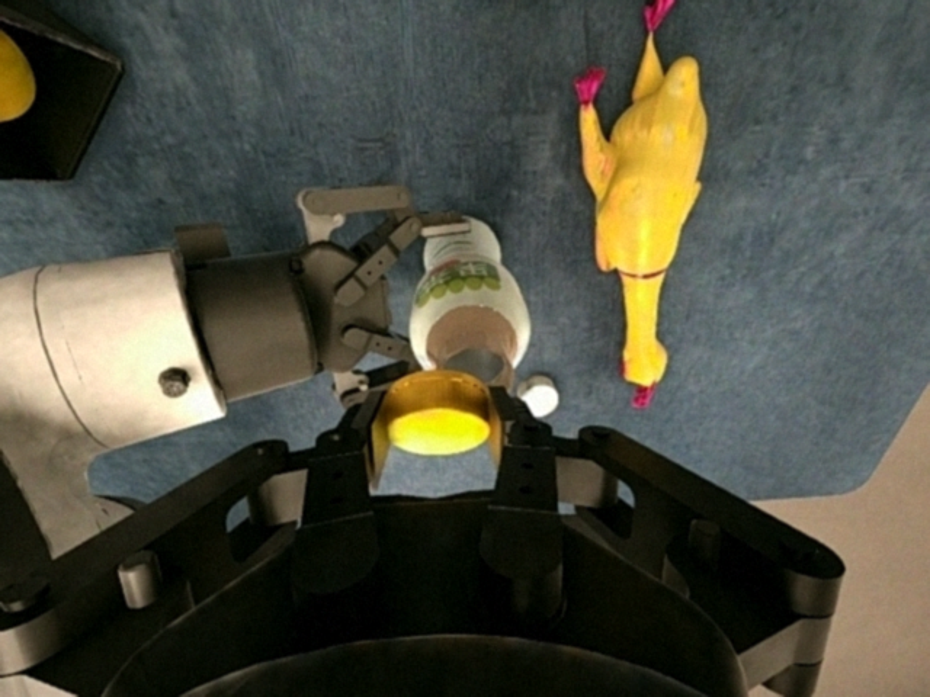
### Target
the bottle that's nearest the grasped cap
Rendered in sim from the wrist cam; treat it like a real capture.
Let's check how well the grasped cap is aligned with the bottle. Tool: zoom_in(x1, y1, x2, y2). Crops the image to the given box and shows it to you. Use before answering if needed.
zoom_in(240, 240, 540, 540)
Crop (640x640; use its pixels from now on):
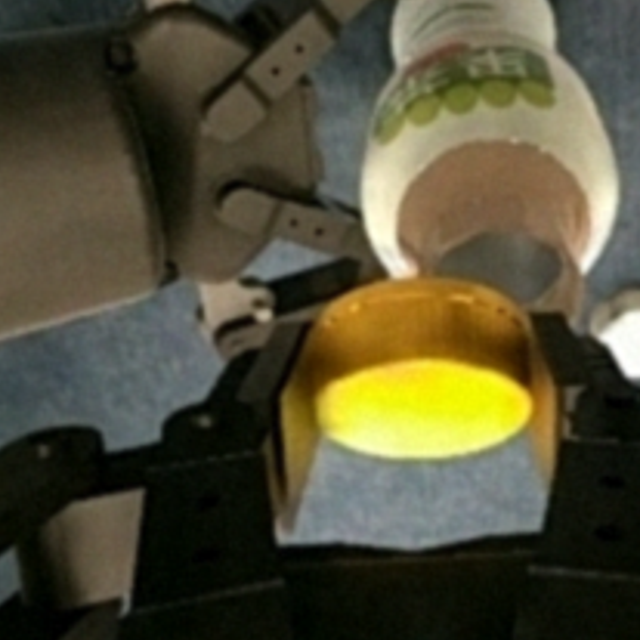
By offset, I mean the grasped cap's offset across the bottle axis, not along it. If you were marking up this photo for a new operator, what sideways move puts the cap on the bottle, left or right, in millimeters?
Right, 16 mm
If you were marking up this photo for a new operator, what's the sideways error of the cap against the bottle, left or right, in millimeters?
Left, 16 mm
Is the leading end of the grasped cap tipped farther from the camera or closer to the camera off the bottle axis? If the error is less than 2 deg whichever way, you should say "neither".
Closer
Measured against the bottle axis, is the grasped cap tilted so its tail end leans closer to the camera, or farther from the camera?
Farther
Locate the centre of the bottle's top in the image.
[500, 299]
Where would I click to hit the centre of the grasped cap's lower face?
[422, 333]
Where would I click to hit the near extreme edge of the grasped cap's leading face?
[412, 274]
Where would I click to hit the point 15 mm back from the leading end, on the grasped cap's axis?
[422, 407]
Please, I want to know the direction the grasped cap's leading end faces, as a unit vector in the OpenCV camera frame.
[-0.05, -0.80, 0.60]
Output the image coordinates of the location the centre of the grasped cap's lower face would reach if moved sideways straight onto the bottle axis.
[505, 326]
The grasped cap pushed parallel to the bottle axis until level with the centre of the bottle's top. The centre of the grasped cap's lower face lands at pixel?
[422, 305]
